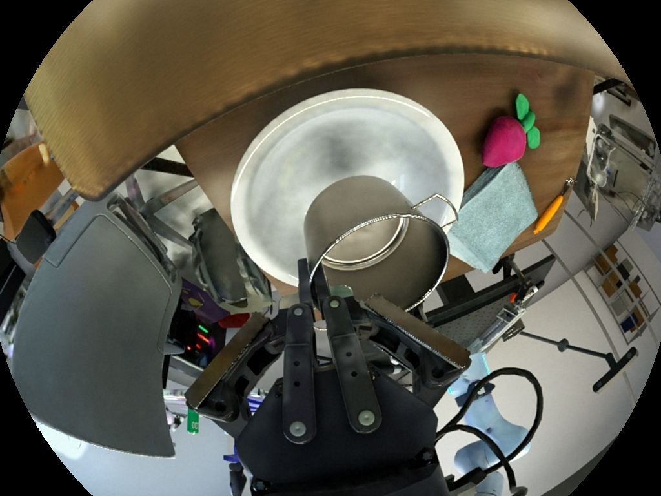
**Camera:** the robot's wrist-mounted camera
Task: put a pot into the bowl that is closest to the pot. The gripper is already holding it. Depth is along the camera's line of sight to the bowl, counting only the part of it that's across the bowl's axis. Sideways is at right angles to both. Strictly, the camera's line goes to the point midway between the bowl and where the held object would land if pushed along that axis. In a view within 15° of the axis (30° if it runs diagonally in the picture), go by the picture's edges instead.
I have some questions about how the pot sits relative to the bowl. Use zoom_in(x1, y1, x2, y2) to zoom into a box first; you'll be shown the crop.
zoom_in(140, 0, 510, 370)
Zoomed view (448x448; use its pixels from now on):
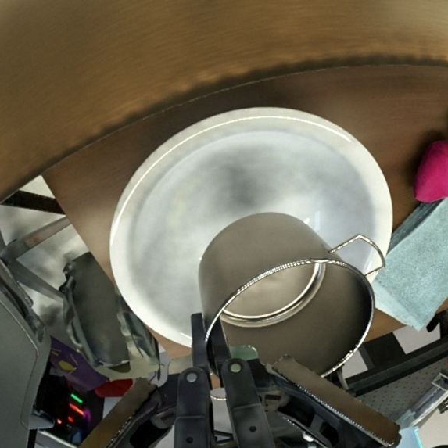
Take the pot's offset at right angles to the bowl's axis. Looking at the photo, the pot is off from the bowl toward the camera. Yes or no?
No
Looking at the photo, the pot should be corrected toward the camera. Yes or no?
Yes
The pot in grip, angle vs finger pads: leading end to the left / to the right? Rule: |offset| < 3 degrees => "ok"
ok
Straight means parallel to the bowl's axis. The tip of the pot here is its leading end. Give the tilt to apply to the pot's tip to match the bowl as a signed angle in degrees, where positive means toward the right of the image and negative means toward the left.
+4°
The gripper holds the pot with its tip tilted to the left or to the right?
The tip is tilted to the left.
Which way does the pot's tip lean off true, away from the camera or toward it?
Away
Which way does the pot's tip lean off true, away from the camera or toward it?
Away
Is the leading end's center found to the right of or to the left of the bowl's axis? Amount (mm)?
3.0 mm left
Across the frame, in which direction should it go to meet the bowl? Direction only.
right
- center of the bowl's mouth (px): (263, 263)
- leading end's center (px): (263, 272)
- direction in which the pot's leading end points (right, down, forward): [-0.18, -0.60, 0.78]
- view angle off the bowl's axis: 39 degrees
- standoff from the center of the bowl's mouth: 6.4 mm
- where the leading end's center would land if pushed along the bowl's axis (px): (260, 267)
